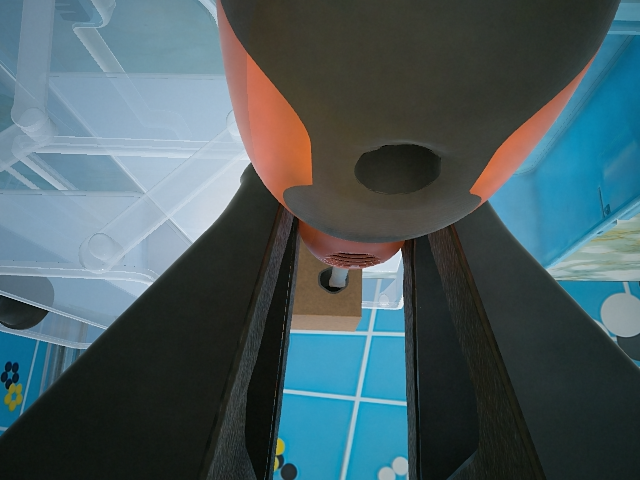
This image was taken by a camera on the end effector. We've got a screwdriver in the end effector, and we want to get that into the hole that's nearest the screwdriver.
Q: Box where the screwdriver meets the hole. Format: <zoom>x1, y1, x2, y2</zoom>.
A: <zoom>280, 240, 380, 340</zoom>
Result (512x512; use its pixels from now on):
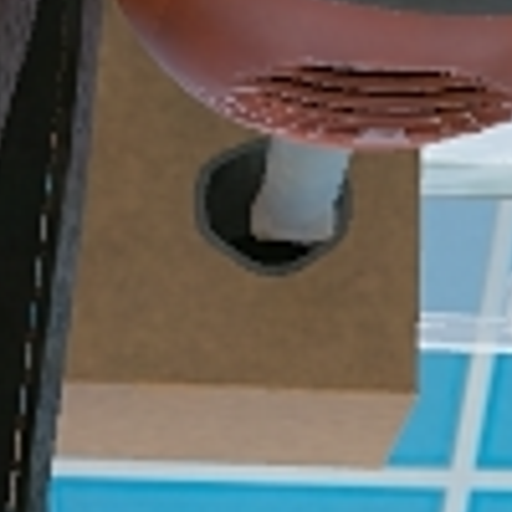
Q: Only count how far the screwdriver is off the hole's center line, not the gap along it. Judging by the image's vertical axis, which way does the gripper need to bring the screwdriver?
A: Up
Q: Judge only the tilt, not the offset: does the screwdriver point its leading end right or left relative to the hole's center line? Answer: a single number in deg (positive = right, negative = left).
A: 0
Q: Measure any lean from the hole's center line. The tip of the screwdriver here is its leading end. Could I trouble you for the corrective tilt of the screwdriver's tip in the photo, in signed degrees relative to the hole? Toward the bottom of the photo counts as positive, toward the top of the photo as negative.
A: +4°
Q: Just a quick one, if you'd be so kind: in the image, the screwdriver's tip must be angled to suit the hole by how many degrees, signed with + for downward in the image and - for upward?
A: +4°
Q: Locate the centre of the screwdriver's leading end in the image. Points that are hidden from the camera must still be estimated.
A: [289, 236]
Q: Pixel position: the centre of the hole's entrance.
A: [272, 201]
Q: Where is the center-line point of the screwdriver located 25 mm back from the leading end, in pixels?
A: [299, 186]
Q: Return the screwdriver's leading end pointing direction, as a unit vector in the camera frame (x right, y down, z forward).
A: [0.00, 0.21, 0.98]
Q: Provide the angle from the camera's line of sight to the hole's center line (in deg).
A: 12
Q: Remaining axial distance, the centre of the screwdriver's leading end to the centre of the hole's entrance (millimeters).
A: Can't tell exactly from nearly end-on: probably 0 to 12 mm. A look from the side would settle it.
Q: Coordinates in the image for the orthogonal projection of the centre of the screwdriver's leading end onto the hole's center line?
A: [273, 199]
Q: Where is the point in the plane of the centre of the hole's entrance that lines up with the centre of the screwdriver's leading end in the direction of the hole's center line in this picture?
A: [289, 238]
